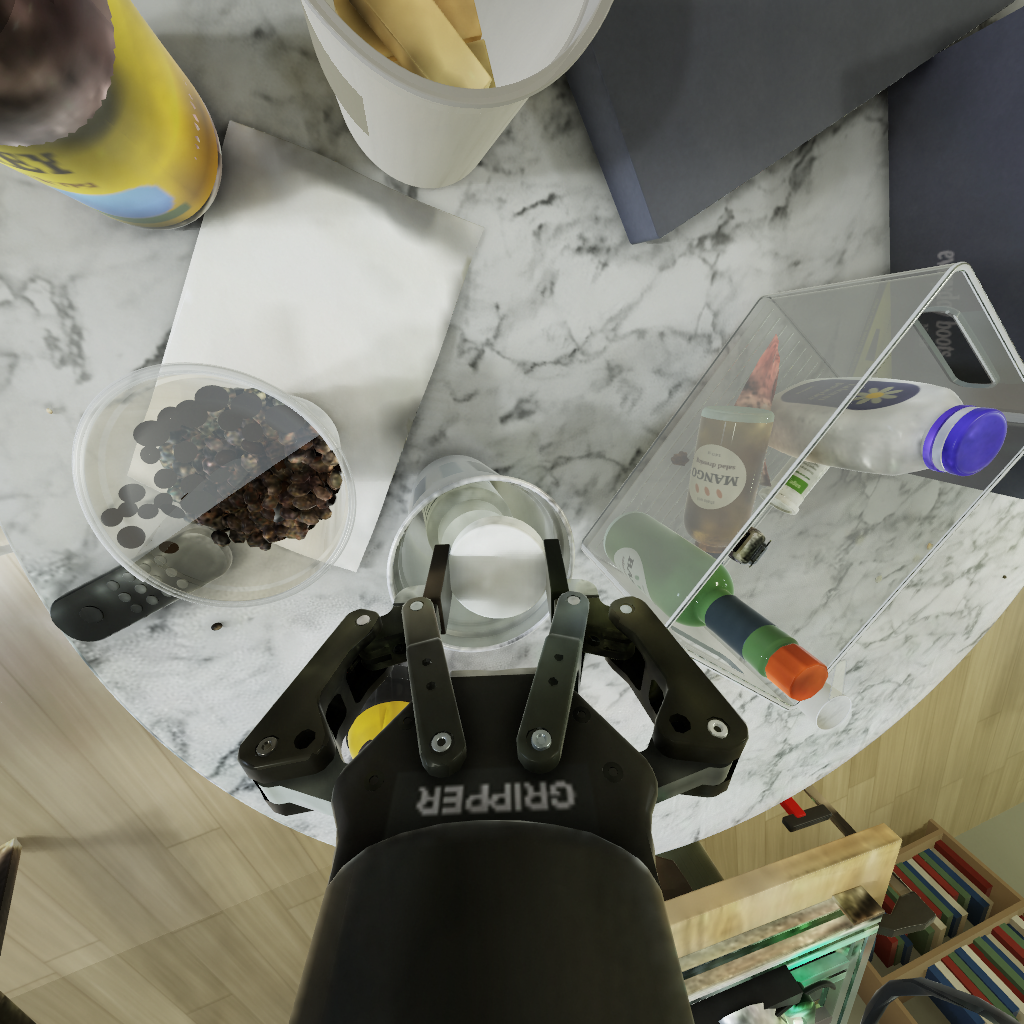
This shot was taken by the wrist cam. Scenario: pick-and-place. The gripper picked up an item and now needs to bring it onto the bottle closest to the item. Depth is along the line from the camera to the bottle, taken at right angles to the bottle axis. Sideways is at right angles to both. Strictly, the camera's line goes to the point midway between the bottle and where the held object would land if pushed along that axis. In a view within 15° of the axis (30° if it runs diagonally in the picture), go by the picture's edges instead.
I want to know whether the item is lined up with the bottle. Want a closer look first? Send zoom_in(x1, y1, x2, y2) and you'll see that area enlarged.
zoom_in(390, 430, 560, 600)
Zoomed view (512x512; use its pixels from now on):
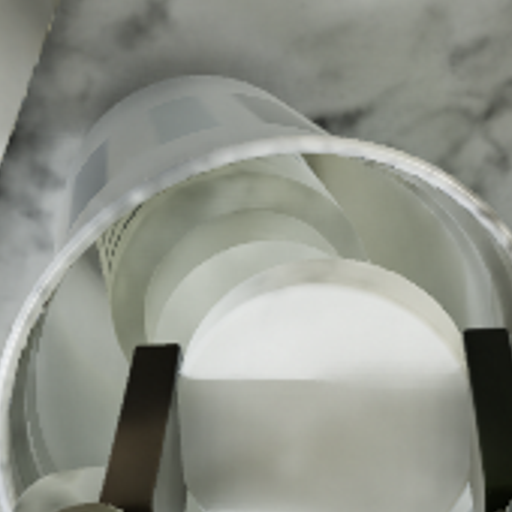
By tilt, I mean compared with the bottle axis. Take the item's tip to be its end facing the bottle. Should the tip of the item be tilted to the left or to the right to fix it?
The tip should be tilted to the left.
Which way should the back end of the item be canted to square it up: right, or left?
It should be canted right.
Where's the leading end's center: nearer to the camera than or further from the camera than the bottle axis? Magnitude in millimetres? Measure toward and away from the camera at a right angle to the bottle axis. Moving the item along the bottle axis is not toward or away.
nearer, 3.3 mm
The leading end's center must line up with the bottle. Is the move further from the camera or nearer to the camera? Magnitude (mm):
further, 3.3 mm
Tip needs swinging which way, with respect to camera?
Toward the camera.
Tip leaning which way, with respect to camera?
Away from the camera.
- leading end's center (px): [328, 398]
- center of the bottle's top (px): [266, 345]
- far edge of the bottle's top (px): [308, 432]
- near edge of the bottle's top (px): [220, 251]
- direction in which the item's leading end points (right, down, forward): [0.01, -0.29, 0.96]
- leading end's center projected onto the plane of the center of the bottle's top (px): [286, 317]
